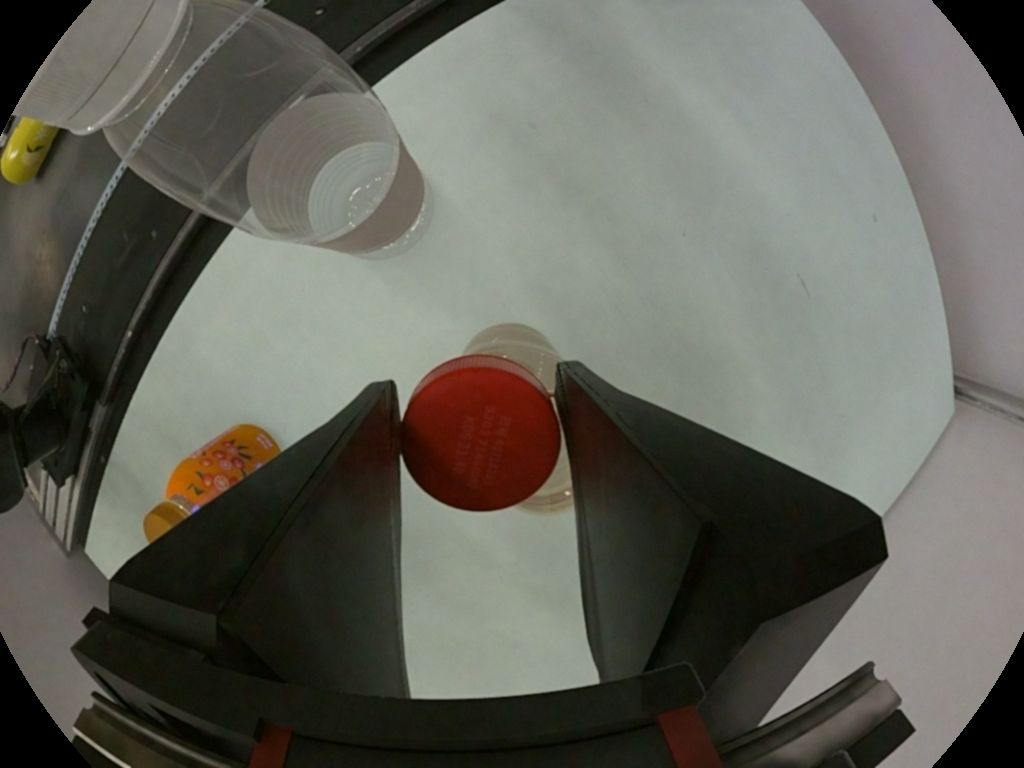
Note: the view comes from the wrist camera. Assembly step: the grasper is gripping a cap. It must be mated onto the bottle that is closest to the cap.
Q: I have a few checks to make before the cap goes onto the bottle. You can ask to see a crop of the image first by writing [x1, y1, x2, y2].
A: [250, 210, 650, 610]
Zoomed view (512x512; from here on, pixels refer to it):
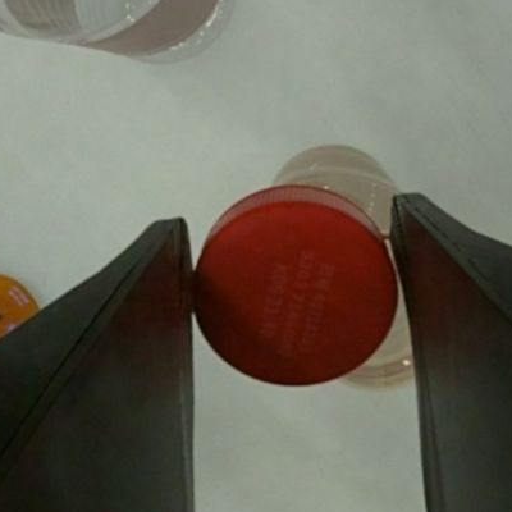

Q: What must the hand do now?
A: Swing the cap's tail end 3° towards the camera, pivoting on its leading end. Move the cap 16.8 mm right and 20.0 mm away from the camera. Then slide it straight on.

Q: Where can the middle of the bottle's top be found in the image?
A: (384, 332)

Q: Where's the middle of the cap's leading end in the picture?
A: (294, 278)

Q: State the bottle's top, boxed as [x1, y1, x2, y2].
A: [311, 263, 454, 392]

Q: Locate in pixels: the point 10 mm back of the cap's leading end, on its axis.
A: (294, 301)

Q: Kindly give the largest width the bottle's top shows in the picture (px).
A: 147 px

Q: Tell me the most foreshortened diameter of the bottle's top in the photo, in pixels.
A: 125 px

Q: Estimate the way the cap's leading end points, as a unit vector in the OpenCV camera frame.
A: [-0.07, -0.32, 0.95]

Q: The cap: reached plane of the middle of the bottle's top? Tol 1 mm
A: no

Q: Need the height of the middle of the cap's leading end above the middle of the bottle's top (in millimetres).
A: 6.2 mm

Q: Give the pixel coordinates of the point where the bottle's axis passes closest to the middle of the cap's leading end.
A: (388, 345)

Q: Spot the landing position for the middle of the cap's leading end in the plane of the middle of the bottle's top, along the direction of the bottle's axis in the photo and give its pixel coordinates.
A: (295, 268)
